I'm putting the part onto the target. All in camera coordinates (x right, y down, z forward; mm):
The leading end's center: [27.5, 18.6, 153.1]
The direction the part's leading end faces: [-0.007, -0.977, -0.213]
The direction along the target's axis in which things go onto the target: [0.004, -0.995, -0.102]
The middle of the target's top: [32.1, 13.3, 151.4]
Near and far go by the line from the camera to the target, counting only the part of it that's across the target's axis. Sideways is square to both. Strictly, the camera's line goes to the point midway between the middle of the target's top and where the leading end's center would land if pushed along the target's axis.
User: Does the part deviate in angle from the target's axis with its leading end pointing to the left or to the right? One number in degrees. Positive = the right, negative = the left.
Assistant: +0.6

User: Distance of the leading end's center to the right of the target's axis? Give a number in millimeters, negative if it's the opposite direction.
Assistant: -4.7

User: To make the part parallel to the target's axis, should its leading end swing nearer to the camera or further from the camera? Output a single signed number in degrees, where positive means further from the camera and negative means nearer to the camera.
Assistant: +6.4
